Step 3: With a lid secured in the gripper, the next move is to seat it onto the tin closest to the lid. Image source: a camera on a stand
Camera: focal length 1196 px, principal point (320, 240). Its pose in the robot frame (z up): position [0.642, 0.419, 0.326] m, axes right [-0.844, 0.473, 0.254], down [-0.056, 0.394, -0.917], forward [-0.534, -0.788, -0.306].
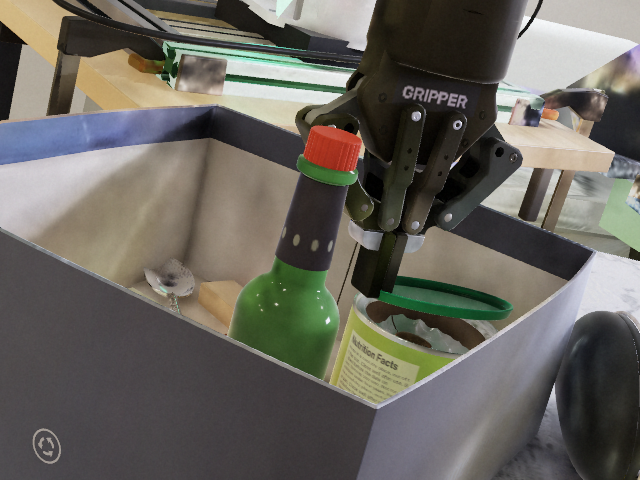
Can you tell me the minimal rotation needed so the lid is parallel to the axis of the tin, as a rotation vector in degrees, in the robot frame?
[-12, 2, 0]
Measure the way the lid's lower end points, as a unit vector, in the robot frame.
[0.03, 0.21, -0.98]
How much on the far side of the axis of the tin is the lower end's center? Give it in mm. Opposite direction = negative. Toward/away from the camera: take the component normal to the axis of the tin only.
1
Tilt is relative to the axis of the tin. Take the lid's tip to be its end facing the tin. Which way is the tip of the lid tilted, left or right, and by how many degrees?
Right, 7 degrees
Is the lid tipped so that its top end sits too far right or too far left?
left
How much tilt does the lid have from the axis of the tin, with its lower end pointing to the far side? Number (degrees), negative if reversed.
-10
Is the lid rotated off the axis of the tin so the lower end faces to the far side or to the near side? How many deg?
10 degrees to the near side
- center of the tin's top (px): (428, 319)
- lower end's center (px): (433, 302)
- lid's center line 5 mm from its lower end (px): (434, 293)
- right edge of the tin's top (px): (503, 343)
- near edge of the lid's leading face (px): (427, 313)
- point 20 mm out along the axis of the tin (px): (438, 286)
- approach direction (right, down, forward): [-0.25, 0.92, 0.31]
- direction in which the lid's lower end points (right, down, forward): [-0.17, 0.98, 0.12]
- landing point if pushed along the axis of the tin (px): (428, 318)
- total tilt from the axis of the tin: 12 degrees
